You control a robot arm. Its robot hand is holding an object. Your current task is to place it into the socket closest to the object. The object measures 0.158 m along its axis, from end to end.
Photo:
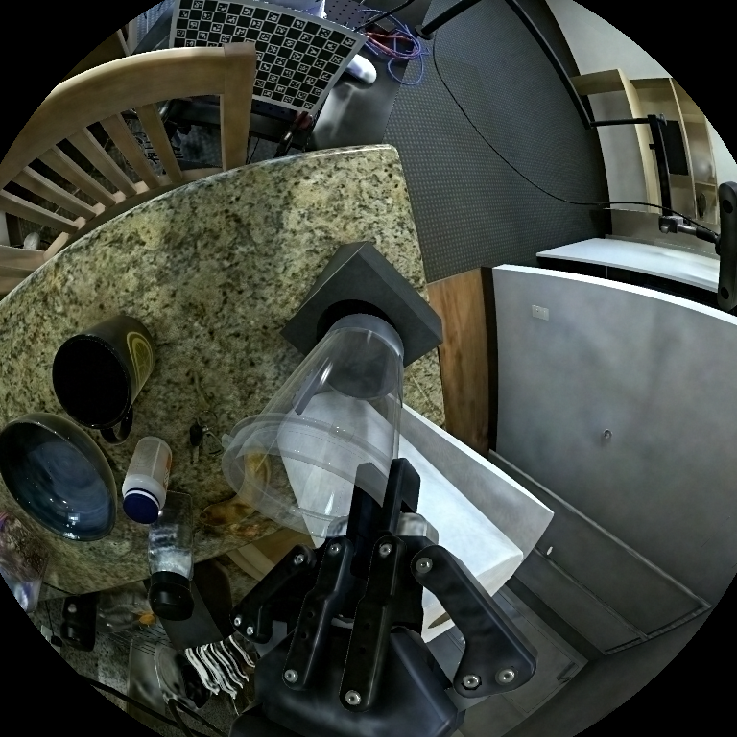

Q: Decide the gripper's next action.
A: Move the object 11 mm left and 4 mm to the near side. Then slide it straight in.
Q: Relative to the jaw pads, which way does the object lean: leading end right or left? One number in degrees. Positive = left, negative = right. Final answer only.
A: 0
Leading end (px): x=364, y=348
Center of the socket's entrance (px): x=355, y=337
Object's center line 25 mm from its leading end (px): x=358, y=363
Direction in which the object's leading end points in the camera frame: [0.19, -0.58, 0.79]
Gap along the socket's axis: 6 mm
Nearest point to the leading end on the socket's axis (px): x=354, y=341
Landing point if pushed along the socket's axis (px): x=365, y=344
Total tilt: 1°
